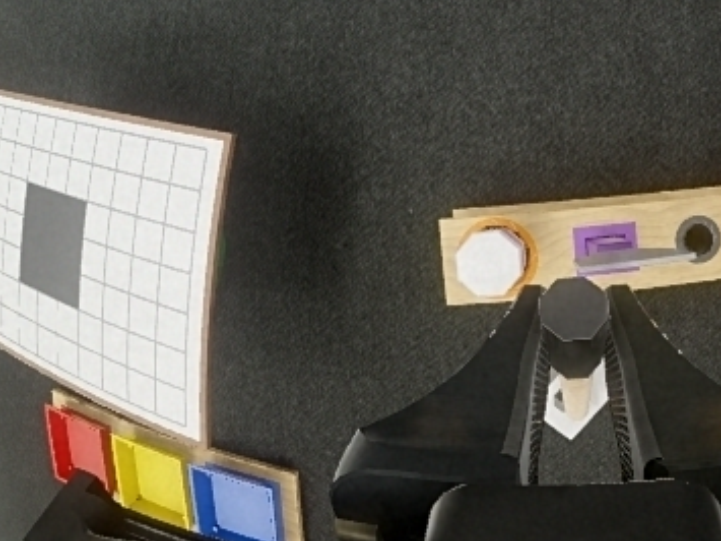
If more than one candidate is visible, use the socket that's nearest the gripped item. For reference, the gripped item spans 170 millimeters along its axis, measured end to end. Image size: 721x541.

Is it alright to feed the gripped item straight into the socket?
Not yet. Tilt the gripped item's rear end 26° away from the camera, pivoting on its leading end. Shift the gripped item 4.0 mm left and 3.6 mm towards the camera. Then slide it straight in.
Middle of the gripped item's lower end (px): (576, 410)
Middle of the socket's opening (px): (566, 400)
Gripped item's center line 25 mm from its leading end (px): (576, 404)
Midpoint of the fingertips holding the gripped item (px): (574, 309)
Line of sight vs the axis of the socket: 19°
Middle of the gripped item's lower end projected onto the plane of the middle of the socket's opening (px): (575, 405)
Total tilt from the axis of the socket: 26°
